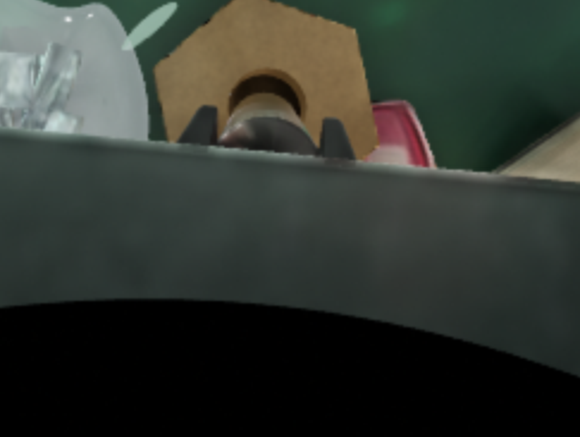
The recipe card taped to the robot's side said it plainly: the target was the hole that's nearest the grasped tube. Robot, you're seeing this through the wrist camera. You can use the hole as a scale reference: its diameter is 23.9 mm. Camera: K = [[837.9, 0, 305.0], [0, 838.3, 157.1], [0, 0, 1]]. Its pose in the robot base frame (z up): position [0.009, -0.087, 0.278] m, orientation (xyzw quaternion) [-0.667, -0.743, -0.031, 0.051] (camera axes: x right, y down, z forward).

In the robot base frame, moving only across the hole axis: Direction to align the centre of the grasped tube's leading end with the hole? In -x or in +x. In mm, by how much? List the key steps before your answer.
Move right ≈ 2.0 mm, along [-0.11, 0.99, 0.00]
Move down in the image ≈ -6.9 mm, along [0.99, 0.11, 0.00]
x: 2.0 × -0.11 + -6.9 × 0.99 = -7.1 mm
Answer: -x, 7.1 mm

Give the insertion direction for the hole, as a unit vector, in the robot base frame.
[0.00, 0.00, -1.00]

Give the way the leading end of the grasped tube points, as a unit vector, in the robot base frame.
[-0.15, 0.05, -0.99]

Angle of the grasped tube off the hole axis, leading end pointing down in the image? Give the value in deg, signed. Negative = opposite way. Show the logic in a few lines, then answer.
Leading end at (264, 127)
50 mm back along its center line: (264, 145)
If it were straight, that would be at (279, 114)
The difference has a component of 30.8 px down in the image
At about 4.39 px/mm, that's 30.8 / 4.39 = 7.0 mm
Its rear end leans asin(7.0 / 50) = 8° that way, so its leading end points up in the image
Answer: -8

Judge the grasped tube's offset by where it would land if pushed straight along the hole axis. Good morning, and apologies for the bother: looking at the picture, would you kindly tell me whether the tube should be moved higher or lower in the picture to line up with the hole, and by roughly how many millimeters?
Higher, by 6.9 mm

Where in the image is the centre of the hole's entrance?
(267, 107)

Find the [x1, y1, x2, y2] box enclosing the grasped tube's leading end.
[229, 92, 298, 161]

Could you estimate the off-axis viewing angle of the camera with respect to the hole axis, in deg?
6°

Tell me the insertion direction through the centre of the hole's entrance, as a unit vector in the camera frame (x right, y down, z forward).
[-0.12, 0.02, 0.99]

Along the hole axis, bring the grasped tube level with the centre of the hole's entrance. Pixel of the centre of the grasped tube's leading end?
(260, 129)

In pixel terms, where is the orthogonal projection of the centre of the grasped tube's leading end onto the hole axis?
(271, 103)
